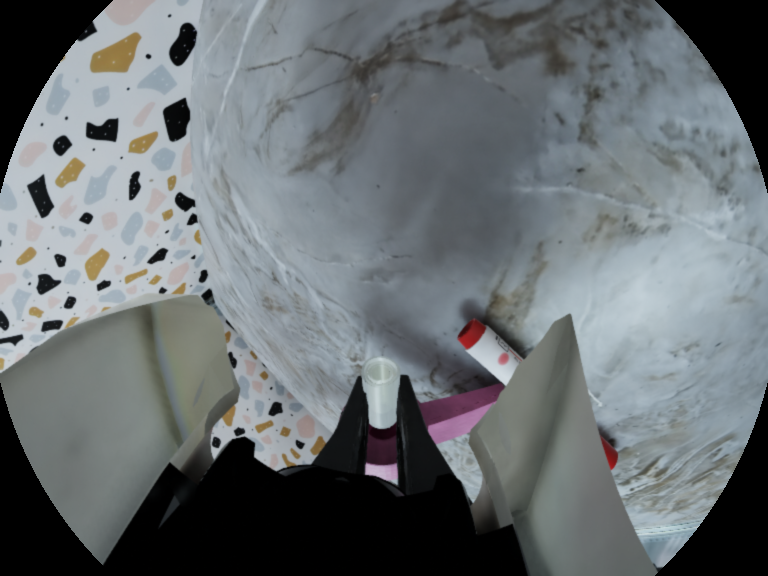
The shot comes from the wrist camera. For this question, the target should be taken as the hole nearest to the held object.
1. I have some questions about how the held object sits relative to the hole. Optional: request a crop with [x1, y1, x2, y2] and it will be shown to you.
[320, 350, 440, 470]
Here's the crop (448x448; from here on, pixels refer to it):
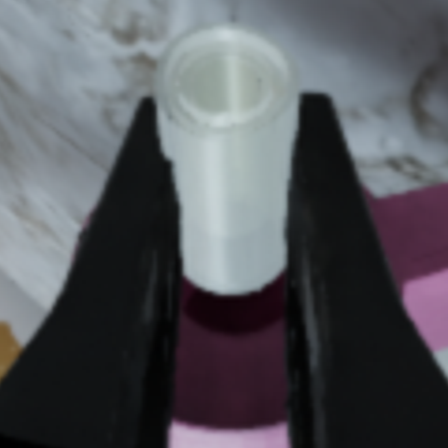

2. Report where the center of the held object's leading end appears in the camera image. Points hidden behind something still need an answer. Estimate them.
[231, 243]

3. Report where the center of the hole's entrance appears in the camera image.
[235, 273]

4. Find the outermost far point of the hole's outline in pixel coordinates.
[230, 215]

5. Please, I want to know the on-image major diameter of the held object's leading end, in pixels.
118 px

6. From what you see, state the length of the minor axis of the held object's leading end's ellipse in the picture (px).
100 px

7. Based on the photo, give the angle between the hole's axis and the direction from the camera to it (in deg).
22°

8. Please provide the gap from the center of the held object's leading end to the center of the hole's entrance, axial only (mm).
15.1 mm

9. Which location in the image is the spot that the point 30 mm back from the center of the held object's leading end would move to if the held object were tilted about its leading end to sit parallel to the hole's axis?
[220, 131]

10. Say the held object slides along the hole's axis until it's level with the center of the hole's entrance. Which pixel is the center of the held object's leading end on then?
[236, 283]

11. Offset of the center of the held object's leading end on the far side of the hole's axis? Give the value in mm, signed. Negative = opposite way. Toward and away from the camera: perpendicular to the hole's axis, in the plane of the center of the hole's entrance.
-1.5

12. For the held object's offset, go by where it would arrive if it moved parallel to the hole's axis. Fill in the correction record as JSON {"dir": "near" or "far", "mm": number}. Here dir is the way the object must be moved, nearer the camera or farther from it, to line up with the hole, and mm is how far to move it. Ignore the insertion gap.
{"dir": "far", "mm": 1.5}

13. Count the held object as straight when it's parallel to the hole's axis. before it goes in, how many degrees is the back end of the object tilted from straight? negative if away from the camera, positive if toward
-5°

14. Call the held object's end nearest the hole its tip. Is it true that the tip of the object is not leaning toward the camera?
No

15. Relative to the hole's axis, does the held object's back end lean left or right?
right

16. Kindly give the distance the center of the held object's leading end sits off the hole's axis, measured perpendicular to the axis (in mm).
1.5 mm
